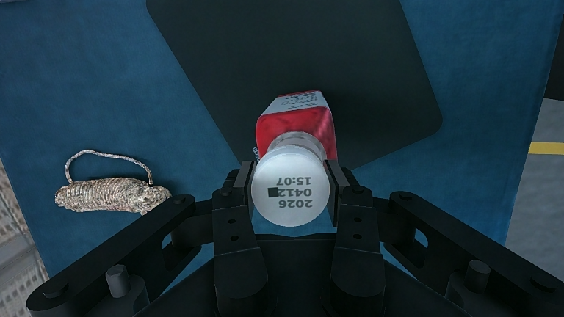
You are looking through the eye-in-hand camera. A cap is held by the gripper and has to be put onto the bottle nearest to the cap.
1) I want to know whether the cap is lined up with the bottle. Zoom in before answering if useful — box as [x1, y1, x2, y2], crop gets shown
[220, 90, 350, 220]
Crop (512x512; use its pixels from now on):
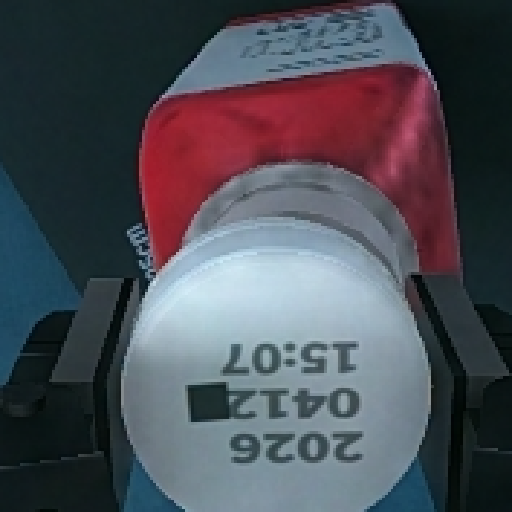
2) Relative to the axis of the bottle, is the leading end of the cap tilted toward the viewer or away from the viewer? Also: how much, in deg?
5 deg away
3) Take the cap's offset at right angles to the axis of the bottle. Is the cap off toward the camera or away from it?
away
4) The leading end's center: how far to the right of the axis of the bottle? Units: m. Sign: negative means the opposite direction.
-0.0021
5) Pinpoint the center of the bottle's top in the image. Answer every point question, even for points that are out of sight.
(293, 319)
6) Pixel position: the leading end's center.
(273, 356)
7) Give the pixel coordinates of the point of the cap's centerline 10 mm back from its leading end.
(275, 381)
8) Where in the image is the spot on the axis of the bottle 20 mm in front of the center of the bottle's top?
(285, 374)
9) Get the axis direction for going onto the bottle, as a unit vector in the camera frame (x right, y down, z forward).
[0.09, -0.33, 0.94]
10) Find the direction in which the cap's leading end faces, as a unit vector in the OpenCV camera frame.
[0.00, -0.26, 0.97]
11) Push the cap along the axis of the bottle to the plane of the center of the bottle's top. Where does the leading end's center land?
(278, 323)
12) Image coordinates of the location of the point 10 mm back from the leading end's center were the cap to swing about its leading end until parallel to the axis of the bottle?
(268, 386)
